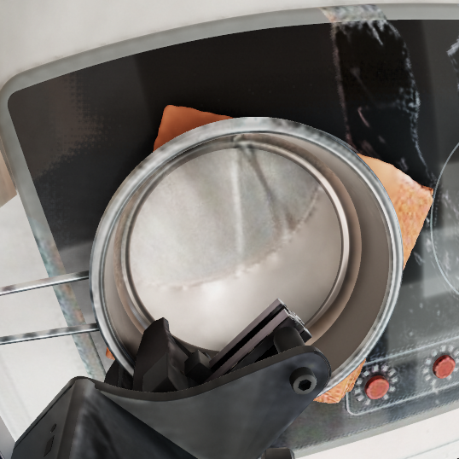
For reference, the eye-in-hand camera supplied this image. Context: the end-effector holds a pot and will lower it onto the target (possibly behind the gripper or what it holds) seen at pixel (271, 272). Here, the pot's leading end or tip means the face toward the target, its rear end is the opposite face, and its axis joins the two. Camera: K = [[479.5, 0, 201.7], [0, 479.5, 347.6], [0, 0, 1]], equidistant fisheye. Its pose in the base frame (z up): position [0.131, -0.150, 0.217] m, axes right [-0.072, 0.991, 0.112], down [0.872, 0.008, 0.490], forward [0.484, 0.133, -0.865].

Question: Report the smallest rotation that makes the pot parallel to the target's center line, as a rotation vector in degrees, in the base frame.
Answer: [0, 1, 0]

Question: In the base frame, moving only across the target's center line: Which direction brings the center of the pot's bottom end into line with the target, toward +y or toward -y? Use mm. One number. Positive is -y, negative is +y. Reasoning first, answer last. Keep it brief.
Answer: Move to the right ≈ 12.7 mm, along [-0.07, 1.00, 0.00]
Move toward the bottom of the picture ≈ 7.6 mm, along [1.00, 0.07, 0.00]
y: 12.7 × 1.0 + 7.6 × 0.07 = 13.2 mm
=> -13.2

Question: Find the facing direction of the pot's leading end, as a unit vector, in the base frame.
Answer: [0.01, 0.01, -1.00]

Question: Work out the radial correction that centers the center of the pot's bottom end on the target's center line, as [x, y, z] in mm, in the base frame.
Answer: [6.7, 13.2, 0.0]

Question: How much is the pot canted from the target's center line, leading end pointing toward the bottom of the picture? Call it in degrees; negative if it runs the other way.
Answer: 1

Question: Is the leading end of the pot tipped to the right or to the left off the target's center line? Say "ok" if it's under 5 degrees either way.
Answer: ok

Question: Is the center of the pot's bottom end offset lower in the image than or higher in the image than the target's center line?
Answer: higher

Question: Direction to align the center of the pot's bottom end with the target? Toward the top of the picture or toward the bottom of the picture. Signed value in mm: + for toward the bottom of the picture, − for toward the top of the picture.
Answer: 7.6
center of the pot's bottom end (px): [239, 256]
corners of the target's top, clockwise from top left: [165, 90], [437, 184], [340, 408], [100, 367]
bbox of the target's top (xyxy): [100, 90, 437, 408]
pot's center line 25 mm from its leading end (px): [253, 280]
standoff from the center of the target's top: 2.4 mm
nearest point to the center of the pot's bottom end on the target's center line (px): [272, 275]
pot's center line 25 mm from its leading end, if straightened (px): [254, 281]
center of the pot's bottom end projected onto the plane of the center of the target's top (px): [238, 254]
